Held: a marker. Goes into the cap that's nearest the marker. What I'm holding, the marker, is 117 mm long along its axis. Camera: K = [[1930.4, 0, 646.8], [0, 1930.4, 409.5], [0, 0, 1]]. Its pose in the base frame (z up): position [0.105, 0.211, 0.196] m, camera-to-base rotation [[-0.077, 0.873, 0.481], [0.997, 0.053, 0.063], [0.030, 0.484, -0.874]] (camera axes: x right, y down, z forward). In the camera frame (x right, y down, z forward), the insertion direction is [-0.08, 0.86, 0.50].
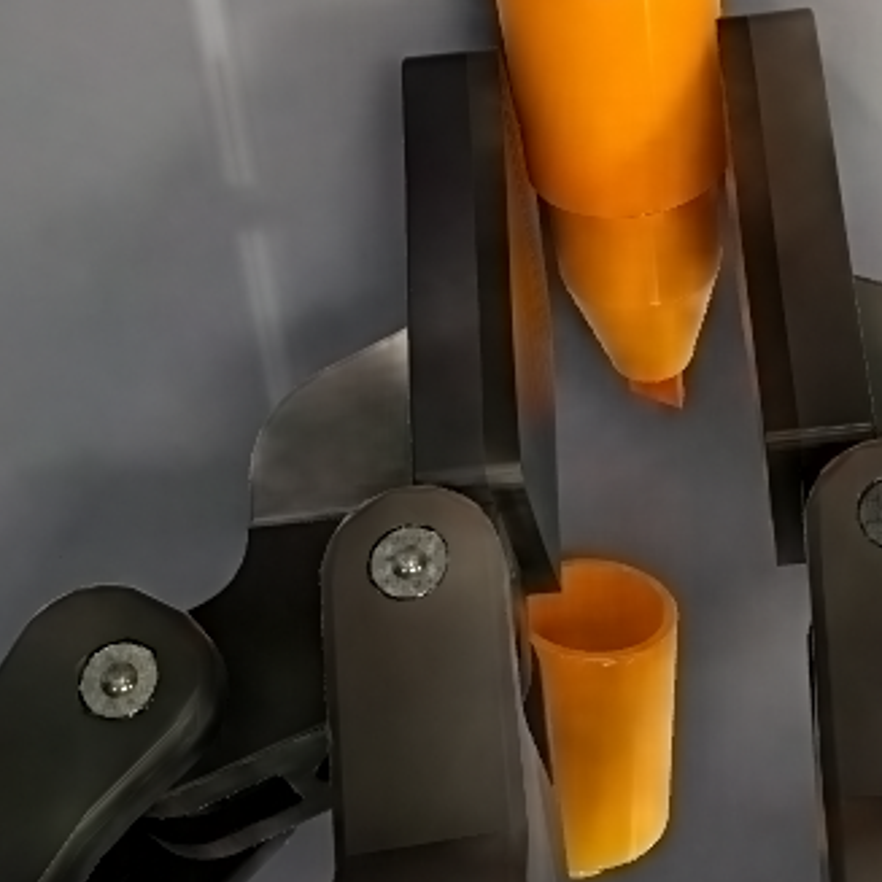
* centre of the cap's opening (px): [592, 607]
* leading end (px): [664, 401]
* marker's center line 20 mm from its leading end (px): [642, 220]
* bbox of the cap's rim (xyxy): [519, 564, 665, 652]
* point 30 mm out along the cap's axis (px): [614, 322]
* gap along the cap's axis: 19.5 mm
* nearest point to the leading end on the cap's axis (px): [606, 427]
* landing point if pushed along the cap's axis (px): [647, 577]
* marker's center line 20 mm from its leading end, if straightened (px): [683, 199]
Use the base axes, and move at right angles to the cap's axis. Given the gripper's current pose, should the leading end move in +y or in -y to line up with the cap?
-y
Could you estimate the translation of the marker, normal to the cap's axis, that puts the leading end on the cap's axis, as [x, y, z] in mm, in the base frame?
[0.1, -5.3, 5.2]
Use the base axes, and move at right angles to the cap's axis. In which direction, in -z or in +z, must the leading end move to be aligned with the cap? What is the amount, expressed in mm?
5.2 mm +z
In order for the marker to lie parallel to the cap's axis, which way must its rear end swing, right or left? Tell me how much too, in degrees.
9° right
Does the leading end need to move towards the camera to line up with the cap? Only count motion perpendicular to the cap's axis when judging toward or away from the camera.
yes
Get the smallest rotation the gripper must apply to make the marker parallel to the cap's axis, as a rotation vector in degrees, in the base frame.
[0, -10, -10]
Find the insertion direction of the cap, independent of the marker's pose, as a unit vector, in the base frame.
[1.00, 0.00, -0.03]
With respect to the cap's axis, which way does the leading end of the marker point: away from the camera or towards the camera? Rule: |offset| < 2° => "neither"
away
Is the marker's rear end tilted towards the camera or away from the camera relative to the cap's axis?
towards
